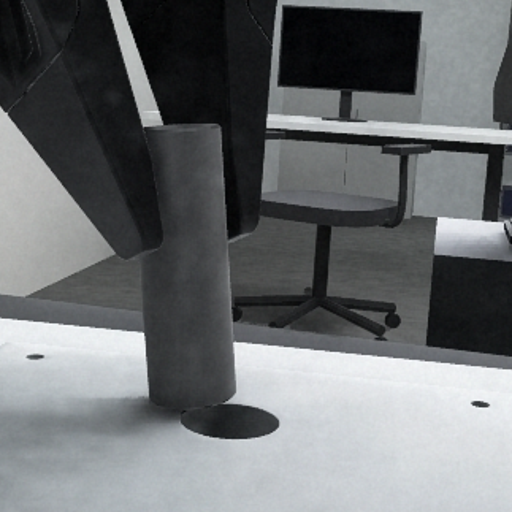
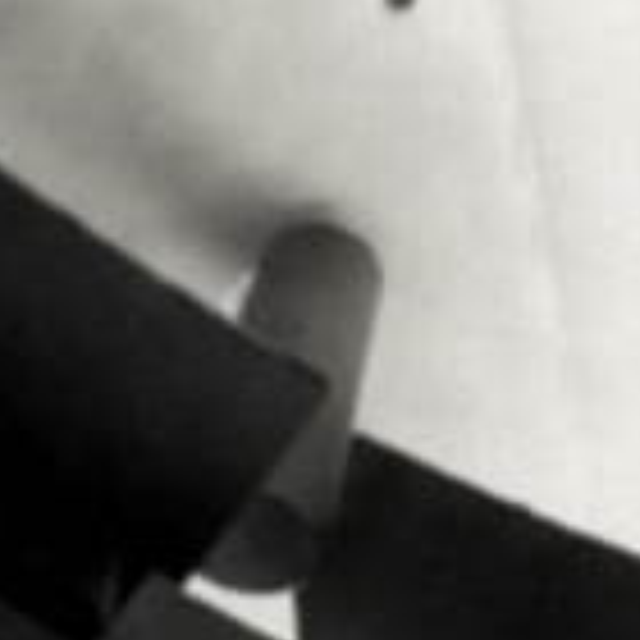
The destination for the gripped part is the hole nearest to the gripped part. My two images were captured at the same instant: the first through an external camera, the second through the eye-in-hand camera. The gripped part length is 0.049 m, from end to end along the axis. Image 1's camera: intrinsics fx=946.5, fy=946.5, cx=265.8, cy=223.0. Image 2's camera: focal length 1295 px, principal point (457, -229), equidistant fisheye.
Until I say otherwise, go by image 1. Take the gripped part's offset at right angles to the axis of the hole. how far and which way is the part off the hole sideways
6.8 mm left
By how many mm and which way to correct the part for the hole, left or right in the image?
6.8 mm right
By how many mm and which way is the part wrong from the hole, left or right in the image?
6.8 mm left
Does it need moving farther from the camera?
No.
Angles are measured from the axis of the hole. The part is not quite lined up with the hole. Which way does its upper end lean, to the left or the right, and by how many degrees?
To the left, 6.6°
